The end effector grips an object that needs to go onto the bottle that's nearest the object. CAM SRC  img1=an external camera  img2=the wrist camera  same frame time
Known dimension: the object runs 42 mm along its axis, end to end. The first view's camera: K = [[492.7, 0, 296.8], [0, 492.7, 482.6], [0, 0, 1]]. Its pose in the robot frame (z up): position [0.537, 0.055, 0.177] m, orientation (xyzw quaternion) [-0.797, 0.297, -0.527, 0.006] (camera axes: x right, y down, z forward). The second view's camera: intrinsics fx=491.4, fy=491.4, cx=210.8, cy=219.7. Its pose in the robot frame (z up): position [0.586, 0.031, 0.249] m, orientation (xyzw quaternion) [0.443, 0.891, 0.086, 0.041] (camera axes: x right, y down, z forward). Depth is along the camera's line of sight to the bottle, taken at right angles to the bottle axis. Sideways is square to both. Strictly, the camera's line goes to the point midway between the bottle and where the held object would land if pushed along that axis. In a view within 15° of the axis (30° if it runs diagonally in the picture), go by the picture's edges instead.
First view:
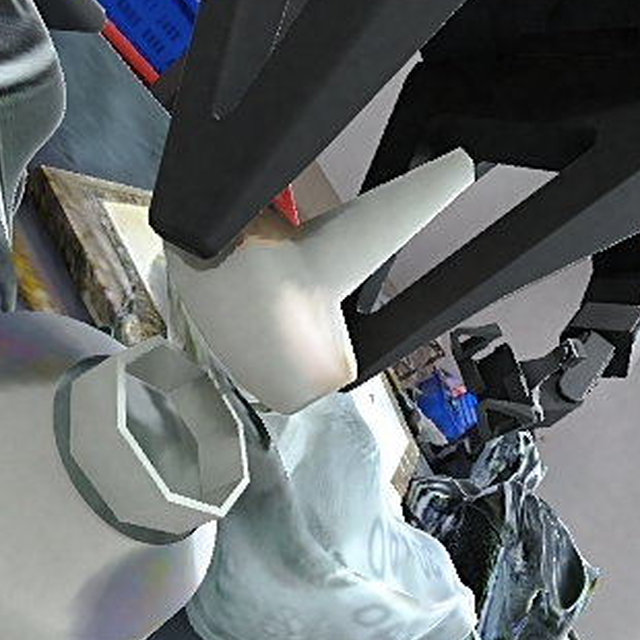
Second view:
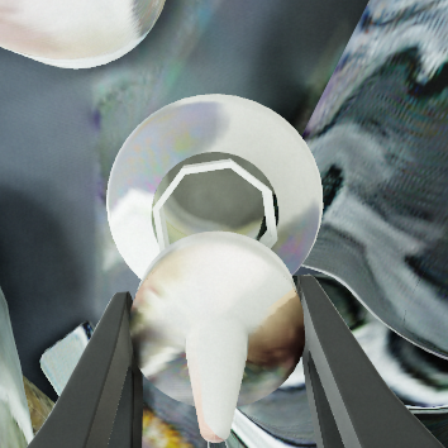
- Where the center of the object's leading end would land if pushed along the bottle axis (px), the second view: (216,290)

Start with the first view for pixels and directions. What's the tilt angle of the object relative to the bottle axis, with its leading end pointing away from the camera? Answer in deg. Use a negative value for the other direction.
-6

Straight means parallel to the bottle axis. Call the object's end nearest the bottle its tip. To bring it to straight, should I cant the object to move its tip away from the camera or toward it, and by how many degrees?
Tip away from the camera, 6°
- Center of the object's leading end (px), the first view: (237,320)
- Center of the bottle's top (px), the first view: (191,424)

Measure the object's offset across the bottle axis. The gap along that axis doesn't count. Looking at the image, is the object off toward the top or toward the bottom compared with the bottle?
It's off toward the top of the image.

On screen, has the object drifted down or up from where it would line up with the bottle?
Up
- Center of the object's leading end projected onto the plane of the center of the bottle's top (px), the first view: (193,346)
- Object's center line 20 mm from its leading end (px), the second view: (216,353)

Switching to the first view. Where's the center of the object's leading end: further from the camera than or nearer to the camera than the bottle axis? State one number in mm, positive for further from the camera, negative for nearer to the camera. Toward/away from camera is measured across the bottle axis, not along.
13.1

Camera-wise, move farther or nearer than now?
Nearer
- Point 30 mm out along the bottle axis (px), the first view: (354,341)
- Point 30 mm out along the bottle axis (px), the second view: (217,256)
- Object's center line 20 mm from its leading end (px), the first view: (338,251)
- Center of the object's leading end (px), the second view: (217,305)
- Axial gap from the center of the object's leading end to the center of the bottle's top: 10.2 mm
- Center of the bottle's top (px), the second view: (215,224)

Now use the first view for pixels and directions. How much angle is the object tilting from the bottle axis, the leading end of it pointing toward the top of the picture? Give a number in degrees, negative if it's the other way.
-3

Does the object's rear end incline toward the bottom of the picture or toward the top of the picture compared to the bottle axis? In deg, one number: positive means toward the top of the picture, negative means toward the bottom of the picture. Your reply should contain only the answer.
3

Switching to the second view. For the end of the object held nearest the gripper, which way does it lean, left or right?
left

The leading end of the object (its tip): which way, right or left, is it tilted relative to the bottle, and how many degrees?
Right, 2°
